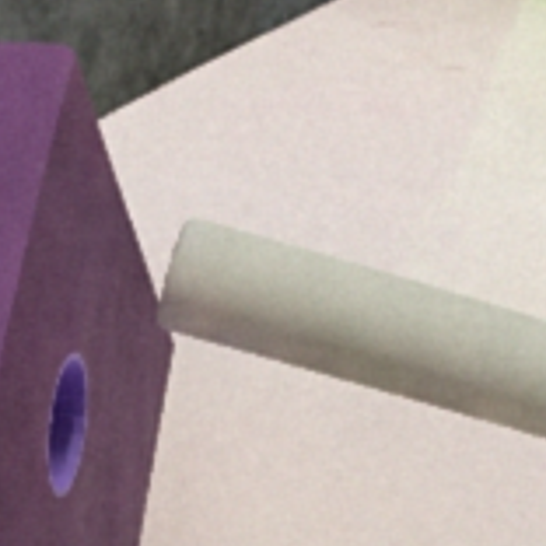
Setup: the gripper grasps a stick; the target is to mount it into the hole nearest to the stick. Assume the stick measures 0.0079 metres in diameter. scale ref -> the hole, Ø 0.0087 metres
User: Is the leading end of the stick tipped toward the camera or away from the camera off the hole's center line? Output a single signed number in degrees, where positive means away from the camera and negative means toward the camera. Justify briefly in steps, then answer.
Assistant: If it were straight, the stick would be seen about 79° from end-on
It's seen about 85° from end-on
Its tail end leans 85 - 79 = 6° away from the camera, so its leading end points toward the camera
=> -6

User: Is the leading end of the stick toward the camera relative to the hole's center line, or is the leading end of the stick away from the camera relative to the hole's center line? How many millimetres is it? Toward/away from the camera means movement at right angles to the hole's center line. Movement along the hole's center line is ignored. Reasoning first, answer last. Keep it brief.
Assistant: Leading end at (171, 271), hole at (68, 424)
Gap along the axis ≈ 5.1 mm
Pushed straight in, it lands at (98, 264)
Its miss has a component of 13.7 px away from the camera
Scale that way ≈ 3.75 px/mm
Offset = 13.7 / 3.75 = 3.7 mm
=> Away, 3.7 mm

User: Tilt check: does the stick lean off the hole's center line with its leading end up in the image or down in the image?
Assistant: Up

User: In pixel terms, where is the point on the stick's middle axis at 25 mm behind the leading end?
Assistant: (521, 372)

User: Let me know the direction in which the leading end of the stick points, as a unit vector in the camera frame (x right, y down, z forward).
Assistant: [-0.96, -0.27, -0.11]

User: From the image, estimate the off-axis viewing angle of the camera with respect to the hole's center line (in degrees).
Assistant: 75°

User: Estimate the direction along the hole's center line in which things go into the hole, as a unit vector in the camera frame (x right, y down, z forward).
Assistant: [-0.99, -0.12, 0.02]

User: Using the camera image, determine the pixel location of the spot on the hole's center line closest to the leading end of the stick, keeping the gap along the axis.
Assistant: (143, 432)

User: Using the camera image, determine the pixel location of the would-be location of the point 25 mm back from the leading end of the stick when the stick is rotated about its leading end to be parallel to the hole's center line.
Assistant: (539, 310)

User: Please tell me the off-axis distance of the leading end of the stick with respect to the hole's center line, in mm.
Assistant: 11.5 mm
